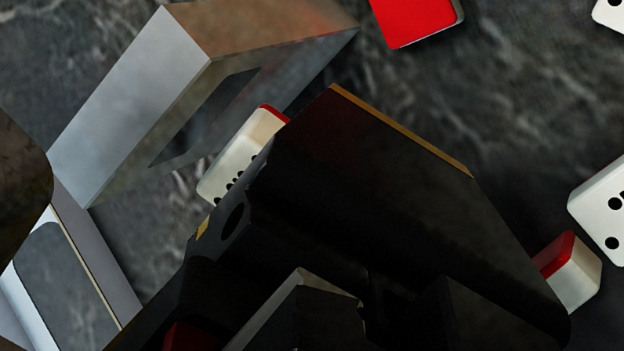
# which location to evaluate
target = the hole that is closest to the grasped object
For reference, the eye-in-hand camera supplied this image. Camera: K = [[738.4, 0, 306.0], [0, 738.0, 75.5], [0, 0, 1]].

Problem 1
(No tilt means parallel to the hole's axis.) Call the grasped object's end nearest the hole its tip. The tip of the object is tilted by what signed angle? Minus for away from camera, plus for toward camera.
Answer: +14°

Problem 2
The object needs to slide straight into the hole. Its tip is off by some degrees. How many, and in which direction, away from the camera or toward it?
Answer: 14 degrees, toward the camera.

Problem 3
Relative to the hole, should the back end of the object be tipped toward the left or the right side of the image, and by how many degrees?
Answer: Toward the left side, 13 degrees

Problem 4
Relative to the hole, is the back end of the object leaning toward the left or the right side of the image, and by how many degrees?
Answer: Toward the right side, 13 degrees

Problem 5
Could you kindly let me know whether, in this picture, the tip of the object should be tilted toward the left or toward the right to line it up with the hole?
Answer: The tip should be tilted toward the right.
